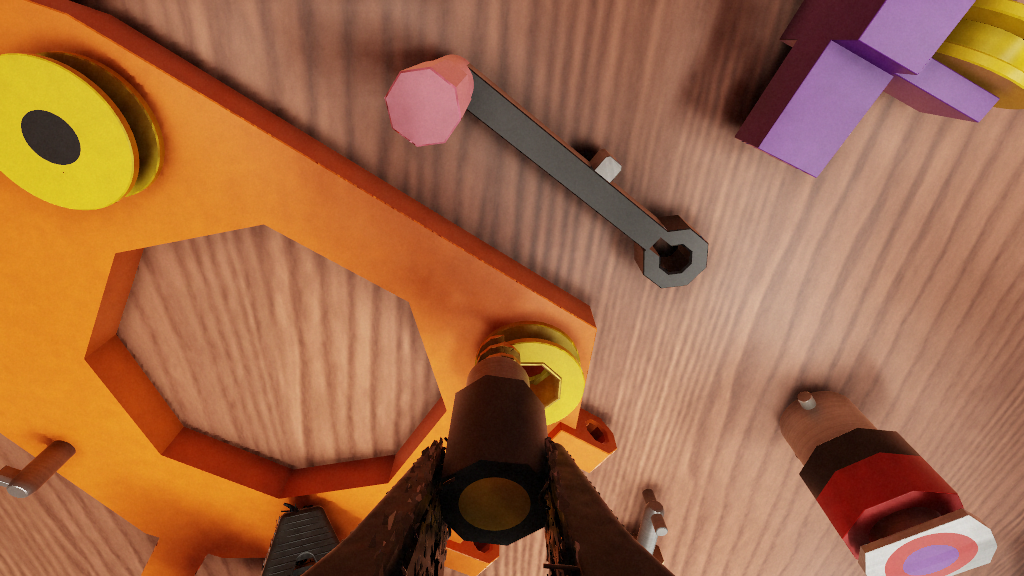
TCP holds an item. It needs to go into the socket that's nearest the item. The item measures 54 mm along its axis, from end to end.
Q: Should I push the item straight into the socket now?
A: No. Tilt the item's back end 6 deg away from the camera, pivoting on its leading end. Shift the item 8.4 mm right and 14.8 mm away from the camera. Then slide it straight in.
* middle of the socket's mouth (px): [528, 388]
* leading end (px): [498, 351]
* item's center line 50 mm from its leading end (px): [495, 489]
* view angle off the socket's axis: 41 deg
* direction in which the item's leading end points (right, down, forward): [-0.01, -0.39, 0.92]
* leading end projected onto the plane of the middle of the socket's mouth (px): [499, 350]
